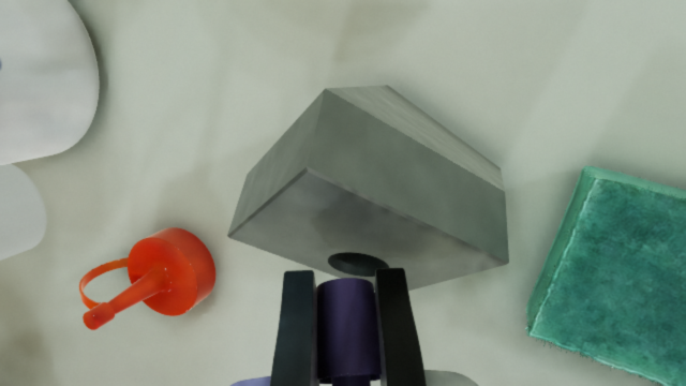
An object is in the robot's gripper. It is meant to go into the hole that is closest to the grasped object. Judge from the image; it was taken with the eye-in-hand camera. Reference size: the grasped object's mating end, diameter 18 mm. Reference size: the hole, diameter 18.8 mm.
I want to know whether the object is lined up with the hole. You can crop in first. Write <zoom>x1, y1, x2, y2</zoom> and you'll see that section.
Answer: <zoom>190, 96, 480, 386</zoom>
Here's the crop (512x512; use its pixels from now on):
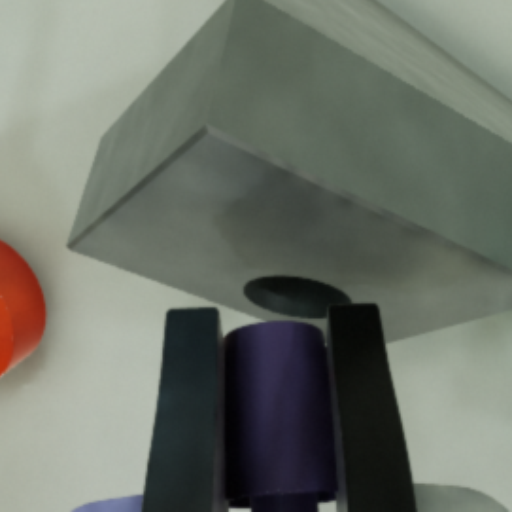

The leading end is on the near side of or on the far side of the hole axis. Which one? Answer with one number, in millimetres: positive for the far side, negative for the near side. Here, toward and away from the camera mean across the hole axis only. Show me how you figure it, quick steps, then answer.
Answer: Leading end at [273, 336], hole at [297, 298]
Gap along the axis ≈ 10.2 mm
Pushed straight in, it lands at [282, 274]
Its miss has a component of 21.4 px to the near side
Scale that way ≈ 2.26 px/mm
Offset = 21.4 / 2.26 = 9.5 mm
Answer: -9.5

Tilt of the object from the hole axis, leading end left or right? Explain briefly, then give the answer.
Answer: Leading end at [273, 336]
20 mm back along its center line: [282, 477]
If it were straight, that would be at [252, 476]
The difference has a component of 30.6 px right
At about 7.22 px/mm, that's 30.6 / 7.22 = 4.2 mm
Its back end leans asin(4.2 / 20) = 12° that way, so its leading end points left
Answer: left
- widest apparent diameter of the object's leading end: 102 px
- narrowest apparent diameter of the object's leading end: 31 px
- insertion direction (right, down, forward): [0.15, -0.85, 0.51]
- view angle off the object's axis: 73°
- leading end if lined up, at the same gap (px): [289, 357]
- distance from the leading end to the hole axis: 9.9 mm
